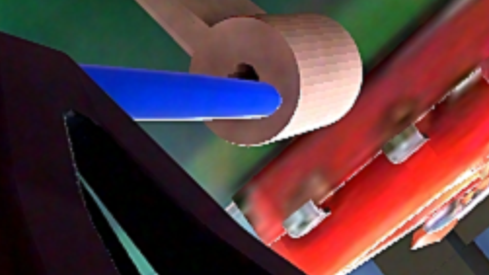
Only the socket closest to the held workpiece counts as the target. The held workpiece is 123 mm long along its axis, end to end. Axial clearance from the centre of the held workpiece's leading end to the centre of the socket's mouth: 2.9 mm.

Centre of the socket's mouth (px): (242, 80)
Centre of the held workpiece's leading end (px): (274, 100)
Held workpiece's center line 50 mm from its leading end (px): (126, 94)
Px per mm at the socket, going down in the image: 4.9
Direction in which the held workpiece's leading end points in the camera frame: [0.49, 0.15, 0.86]
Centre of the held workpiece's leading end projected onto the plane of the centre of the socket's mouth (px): (281, 98)
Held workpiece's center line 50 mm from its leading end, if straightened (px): (119, 134)
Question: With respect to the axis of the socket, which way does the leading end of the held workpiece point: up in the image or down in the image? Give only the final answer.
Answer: Down
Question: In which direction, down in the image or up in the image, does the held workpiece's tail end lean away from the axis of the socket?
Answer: Up
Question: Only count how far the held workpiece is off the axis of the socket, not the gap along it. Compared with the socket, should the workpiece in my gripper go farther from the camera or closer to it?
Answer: It should go farther from the camera.
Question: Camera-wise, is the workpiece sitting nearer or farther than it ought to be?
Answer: nearer
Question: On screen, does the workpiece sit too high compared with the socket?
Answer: No
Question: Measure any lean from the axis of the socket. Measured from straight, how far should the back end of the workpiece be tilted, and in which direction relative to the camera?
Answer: 3°, away from the camera
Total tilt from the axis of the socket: 7 degrees
